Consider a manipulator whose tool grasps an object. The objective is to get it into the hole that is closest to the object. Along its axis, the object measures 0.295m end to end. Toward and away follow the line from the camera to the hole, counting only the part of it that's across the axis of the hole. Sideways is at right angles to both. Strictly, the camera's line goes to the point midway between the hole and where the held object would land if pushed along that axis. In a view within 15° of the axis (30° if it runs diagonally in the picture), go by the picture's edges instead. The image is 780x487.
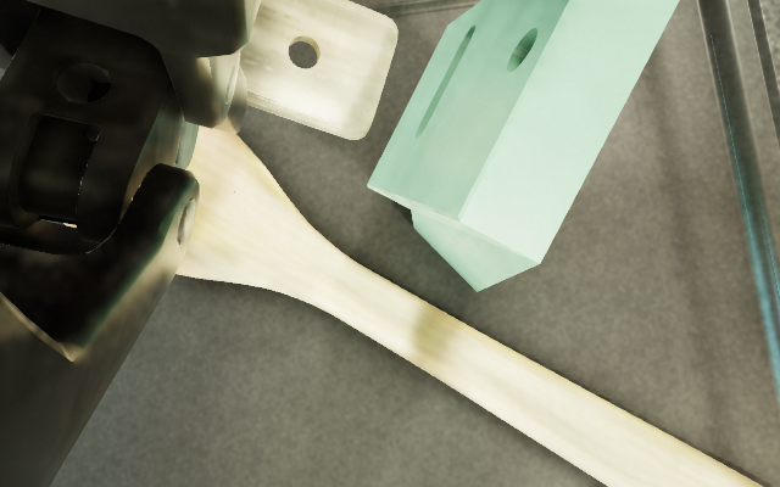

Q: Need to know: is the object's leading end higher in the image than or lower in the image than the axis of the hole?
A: lower

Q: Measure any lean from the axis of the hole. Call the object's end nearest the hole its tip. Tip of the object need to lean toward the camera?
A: Yes

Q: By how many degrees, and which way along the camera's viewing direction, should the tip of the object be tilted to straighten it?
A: 7° toward the camera

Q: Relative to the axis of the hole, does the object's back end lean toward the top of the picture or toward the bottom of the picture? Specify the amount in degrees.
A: down, 8 deg

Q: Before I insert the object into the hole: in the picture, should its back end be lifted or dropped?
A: Lifted
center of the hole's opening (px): (444, 82)
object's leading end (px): (382, 84)
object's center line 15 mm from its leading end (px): (316, 59)
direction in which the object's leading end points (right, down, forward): [0.91, 0.26, 0.32]
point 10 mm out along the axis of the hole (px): (406, 59)
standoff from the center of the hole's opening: 12 mm
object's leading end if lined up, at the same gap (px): (397, 54)
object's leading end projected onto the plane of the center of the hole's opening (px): (430, 111)
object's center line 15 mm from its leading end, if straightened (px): (320, 48)
